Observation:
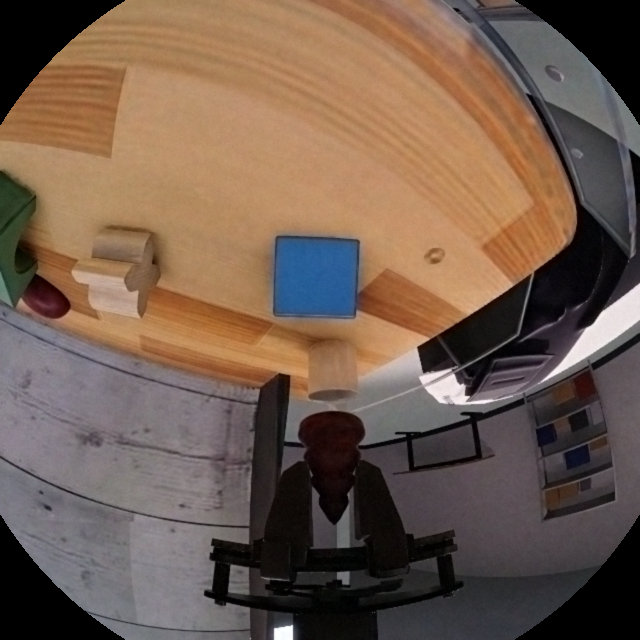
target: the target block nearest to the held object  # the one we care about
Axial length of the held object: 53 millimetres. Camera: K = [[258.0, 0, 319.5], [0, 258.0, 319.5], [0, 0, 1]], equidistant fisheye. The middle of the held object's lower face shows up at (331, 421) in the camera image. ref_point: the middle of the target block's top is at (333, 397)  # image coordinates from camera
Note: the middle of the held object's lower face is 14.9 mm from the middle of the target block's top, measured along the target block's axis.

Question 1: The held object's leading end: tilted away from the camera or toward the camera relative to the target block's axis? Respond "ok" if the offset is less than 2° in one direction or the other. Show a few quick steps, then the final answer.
If it were straight, the held object would be seen about 79° from end-on
It's seen about 66° from end-on
Its tail end leans 79 - 66 = 13° toward the camera, so its leading end points away from the camera
Answer: Away
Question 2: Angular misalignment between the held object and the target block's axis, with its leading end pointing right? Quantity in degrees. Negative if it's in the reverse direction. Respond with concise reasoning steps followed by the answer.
Leading end at (331, 421)
50 mm back along its center line: (334, 519)
If it were straight, that would be at (332, 517)
The difference has a component of 1.6 px right
At about 2.22 px/mm, that's 1.6 / 2.22 = 0.7 mm
Its tail end leans asin(0.7 / 50) = 1° that way, so its leading end points left
Answer: -1
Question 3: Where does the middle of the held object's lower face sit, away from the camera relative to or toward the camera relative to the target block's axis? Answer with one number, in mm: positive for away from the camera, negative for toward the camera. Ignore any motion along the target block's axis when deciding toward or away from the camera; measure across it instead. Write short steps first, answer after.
Leading end at (331, 421), target block at (333, 397)
Gap along the axis ≈ 14.9 mm
Pushed straight on, it lands at (330, 394)
Its miss has a component of 3.8 px toward the camera
Scale that way ≈ 0.53 px/mm
Offset = 3.8 / 0.53 = 7.2 mm
Answer: -7.2
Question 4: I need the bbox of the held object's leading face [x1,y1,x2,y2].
[301, 408, 360, 432]
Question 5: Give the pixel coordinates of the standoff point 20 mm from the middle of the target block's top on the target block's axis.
(334, 433)
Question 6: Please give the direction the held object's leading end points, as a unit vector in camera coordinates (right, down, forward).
[-0.01, -0.69, 0.73]
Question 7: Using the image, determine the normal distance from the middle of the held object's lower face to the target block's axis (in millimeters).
7.4 mm
